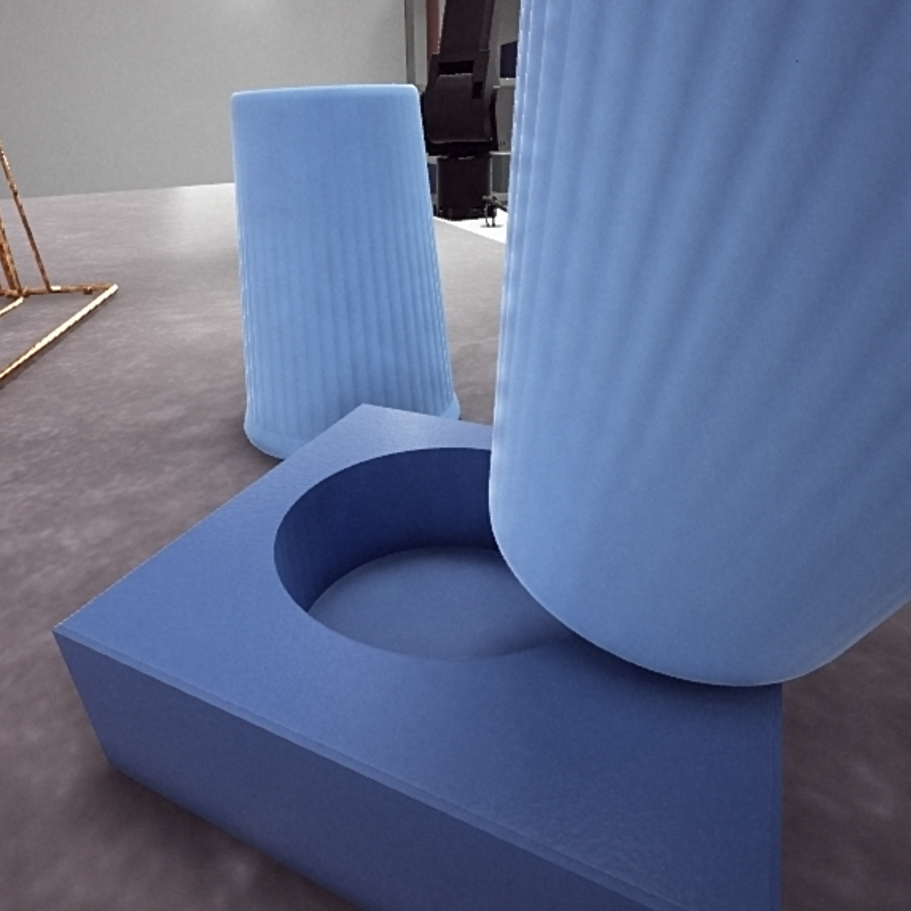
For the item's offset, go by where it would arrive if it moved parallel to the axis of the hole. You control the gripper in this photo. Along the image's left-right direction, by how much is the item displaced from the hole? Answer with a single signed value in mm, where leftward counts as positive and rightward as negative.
-34 mm

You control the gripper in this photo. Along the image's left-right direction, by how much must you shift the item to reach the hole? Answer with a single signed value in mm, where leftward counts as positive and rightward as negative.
+34 mm

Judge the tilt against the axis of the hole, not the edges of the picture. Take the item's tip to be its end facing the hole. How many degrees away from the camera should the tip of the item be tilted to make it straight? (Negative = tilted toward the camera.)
-9°

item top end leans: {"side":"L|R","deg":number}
{"side":"R","deg":9}

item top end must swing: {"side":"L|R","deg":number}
{"side":"L","deg":9}

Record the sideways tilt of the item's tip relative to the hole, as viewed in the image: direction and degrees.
Left, 9°

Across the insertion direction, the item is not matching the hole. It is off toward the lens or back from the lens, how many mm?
Toward the lens, 4 mm.
